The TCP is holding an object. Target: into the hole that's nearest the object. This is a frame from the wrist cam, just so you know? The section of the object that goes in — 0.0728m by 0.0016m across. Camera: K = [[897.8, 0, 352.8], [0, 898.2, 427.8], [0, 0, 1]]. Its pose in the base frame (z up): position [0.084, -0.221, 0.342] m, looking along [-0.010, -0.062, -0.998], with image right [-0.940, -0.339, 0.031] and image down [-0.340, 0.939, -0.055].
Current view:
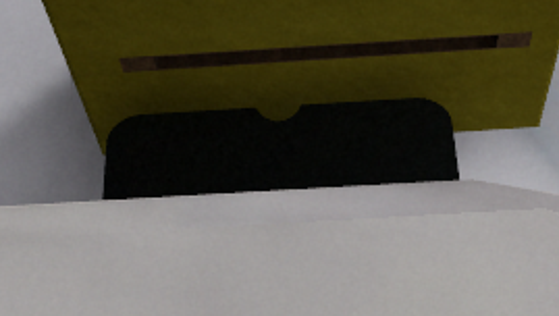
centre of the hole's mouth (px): (327, 52)
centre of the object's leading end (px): (278, 108)
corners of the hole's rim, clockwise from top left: (153, 57), (498, 35), (496, 47), (156, 69)
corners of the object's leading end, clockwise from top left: (121, 115), (434, 96), (434, 102), (123, 120)
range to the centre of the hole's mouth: 21.2 cm
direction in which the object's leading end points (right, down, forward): [-0.06, -0.91, 0.41]
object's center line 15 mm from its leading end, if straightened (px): (281, 165)
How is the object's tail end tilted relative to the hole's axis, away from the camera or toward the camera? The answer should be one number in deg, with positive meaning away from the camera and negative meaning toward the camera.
-1.1
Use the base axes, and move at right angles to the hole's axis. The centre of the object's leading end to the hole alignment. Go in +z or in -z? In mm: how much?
+z, 2.4 mm
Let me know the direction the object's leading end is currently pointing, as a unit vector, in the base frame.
[0.36, -0.86, -0.36]
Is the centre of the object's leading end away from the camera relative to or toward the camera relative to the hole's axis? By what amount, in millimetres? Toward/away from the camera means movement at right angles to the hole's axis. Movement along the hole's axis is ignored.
away, 2.5 mm
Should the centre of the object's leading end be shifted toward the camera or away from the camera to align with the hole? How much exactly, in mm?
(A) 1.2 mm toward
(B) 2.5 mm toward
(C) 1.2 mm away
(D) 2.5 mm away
B
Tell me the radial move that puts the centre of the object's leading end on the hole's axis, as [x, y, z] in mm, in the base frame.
[-9.9, -5.3, 2.4]
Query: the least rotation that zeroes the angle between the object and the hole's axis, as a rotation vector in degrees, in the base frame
[-1, -1, 1]
